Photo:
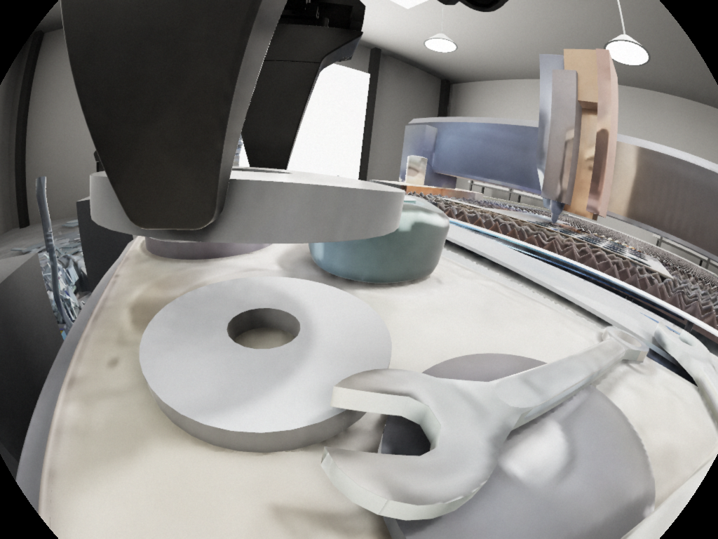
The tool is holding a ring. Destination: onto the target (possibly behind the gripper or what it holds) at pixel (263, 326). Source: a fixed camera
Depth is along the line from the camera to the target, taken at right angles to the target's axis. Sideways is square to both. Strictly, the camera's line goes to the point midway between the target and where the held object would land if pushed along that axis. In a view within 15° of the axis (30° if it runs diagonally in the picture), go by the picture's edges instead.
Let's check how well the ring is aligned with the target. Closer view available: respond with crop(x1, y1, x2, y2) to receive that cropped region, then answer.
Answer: crop(30, 80, 470, 520)
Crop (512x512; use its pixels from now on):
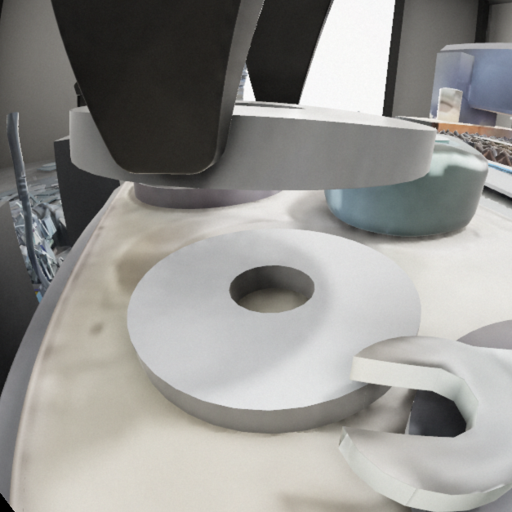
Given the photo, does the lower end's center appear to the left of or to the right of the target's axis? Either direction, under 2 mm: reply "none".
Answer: Left
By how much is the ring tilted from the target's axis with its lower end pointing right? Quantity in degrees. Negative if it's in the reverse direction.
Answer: -3
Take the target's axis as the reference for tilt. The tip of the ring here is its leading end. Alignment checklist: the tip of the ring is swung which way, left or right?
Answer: left
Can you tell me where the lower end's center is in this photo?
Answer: [251, 140]
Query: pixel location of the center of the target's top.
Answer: [272, 286]
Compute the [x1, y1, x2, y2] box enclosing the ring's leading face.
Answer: [70, 123, 429, 190]
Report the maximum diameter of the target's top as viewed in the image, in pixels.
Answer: 294 px
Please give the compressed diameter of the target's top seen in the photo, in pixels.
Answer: 180 px
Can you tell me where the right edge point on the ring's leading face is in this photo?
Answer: [410, 153]
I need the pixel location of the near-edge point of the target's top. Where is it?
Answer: [292, 409]
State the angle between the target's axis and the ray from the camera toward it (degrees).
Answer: 57°
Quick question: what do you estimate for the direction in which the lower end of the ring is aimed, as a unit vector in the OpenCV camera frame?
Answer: [-0.16, 0.93, 0.33]
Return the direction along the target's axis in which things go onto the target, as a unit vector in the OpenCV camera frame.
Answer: [-0.11, 0.93, 0.35]
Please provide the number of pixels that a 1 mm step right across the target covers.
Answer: 3.9
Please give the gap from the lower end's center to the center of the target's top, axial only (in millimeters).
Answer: 35.6 mm
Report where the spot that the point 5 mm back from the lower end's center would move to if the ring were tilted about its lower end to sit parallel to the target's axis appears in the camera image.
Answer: [252, 116]
